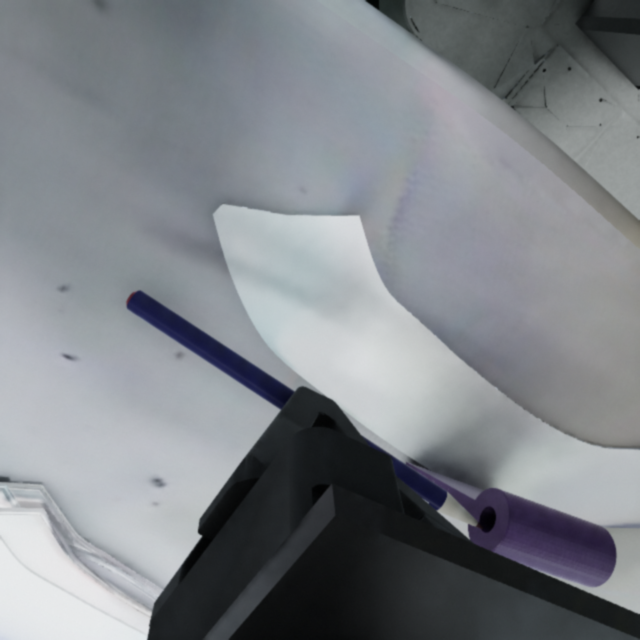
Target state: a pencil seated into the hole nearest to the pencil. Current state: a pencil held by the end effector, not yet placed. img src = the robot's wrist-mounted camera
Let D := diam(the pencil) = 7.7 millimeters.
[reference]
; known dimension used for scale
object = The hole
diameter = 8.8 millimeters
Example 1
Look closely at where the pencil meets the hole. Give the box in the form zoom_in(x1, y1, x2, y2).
zoom_in(400, 450, 520, 570)
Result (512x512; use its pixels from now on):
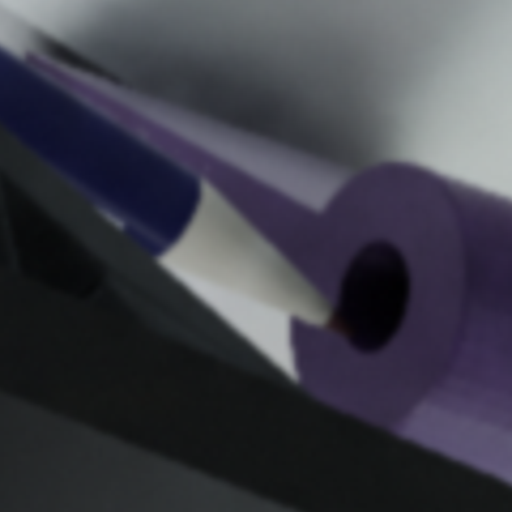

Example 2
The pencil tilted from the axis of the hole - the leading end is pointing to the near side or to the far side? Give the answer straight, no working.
near side

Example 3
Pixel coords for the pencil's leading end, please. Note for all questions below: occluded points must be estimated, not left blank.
(355, 335)

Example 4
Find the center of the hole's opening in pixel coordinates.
(373, 296)

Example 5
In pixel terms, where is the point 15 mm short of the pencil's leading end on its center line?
(200, 233)

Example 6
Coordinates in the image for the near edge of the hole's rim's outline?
(407, 307)

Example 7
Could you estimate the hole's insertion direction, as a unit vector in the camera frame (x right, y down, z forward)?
[0.89, 0.37, 0.26]

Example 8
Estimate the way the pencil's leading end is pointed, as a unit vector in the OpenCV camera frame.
[0.83, 0.55, 0.05]

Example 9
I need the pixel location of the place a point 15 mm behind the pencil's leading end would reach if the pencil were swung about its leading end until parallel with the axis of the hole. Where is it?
(197, 282)

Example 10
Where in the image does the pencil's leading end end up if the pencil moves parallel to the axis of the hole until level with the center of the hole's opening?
(360, 336)

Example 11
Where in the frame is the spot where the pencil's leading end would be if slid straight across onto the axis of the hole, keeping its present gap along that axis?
(368, 294)
